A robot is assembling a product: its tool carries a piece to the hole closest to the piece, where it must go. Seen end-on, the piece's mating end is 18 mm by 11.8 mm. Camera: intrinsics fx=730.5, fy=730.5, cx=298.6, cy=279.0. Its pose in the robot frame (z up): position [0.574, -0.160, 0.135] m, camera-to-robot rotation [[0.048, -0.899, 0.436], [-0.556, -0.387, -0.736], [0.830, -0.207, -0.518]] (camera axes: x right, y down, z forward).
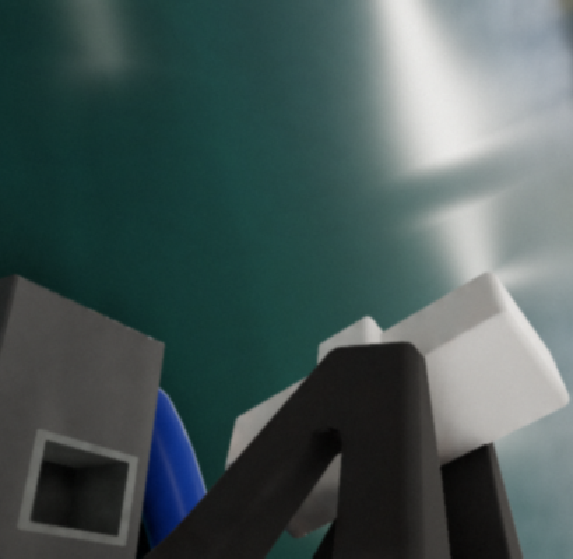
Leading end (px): (262, 479)
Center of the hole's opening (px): (83, 489)
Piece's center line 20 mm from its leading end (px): (365, 423)
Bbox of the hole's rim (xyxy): [29, 439, 129, 536]
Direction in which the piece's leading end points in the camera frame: [-0.80, 0.51, 0.32]
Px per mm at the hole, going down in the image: 5.9
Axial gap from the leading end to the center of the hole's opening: 34.1 mm
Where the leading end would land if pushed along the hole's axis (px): (114, 491)
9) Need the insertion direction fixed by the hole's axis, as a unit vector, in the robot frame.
[0.00, 0.00, -1.00]
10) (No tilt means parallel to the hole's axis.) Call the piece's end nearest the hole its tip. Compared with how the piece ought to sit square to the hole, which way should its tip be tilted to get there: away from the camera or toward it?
Away from the camera
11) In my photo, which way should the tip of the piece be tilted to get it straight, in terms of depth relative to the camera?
Away from the camera
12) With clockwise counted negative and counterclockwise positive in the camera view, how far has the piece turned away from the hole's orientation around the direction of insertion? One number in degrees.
-31°
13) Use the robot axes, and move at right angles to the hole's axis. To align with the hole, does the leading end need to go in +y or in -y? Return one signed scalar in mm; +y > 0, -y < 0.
7.2
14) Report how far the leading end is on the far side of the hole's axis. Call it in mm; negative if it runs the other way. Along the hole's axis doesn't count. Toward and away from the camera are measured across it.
7.2
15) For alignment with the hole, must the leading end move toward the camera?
Yes
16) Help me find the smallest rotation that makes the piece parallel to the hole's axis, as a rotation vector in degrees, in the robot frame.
[0, -21, 0]
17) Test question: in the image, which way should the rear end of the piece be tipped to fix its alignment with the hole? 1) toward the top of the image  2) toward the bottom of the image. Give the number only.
2
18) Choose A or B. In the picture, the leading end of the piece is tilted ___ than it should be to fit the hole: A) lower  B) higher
A
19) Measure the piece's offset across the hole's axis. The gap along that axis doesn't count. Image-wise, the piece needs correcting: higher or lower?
Higher
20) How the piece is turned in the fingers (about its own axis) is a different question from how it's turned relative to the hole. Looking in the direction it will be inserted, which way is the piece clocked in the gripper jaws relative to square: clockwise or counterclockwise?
Clockwise
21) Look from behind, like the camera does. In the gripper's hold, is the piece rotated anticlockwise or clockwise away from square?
It's rotated clockwise by 16 degrees.
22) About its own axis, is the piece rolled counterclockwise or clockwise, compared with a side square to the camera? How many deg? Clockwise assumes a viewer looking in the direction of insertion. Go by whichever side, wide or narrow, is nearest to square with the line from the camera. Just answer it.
33° counterclockwise
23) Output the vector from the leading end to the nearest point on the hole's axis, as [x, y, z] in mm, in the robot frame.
[-0.9, 7.2, 0.0]
